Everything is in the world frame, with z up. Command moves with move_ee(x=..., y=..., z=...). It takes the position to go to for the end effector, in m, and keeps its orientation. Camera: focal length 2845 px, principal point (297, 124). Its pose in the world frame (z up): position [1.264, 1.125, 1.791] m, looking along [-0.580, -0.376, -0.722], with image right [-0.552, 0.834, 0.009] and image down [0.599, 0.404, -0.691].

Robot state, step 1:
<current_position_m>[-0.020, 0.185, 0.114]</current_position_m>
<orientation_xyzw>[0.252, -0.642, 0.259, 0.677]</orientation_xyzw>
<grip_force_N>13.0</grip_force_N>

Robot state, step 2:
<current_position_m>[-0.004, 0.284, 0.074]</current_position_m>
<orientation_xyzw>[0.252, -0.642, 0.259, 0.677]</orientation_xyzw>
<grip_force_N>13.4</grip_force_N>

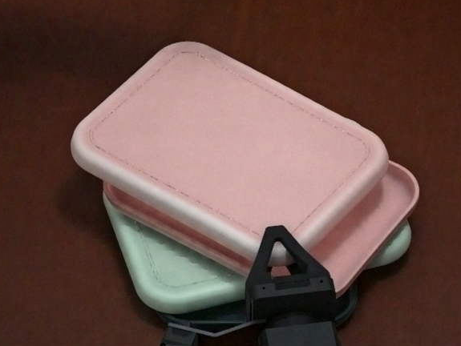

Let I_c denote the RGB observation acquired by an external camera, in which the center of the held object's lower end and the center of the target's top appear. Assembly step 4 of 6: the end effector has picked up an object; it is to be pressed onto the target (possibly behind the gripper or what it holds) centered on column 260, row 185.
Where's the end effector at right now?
[-0.004, 0.284, 0.074]
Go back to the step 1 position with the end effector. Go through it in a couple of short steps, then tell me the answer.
Now at [-0.004, 0.284, 0.074]
Move by [-0.016, -0.099, 0.040]
x: -0.004 - 0.016 = -0.020
y: 0.284 - 0.099 = 0.185
z: 0.074 + 0.040 = 0.114
Final answer: move_ee(x=-0.020, y=0.185, z=0.114)
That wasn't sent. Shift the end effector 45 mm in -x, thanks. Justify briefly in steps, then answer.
Now at [-0.004, 0.284, 0.074]
Move by [-0.045, 0.000, 0.000]
x: -0.004 - 0.045 = -0.049
y: 0.284 + 0.000 = 0.284
z: 0.074 + 0.000 = 0.074
Final answer: move_ee(x=-0.049, y=0.284, z=0.074)
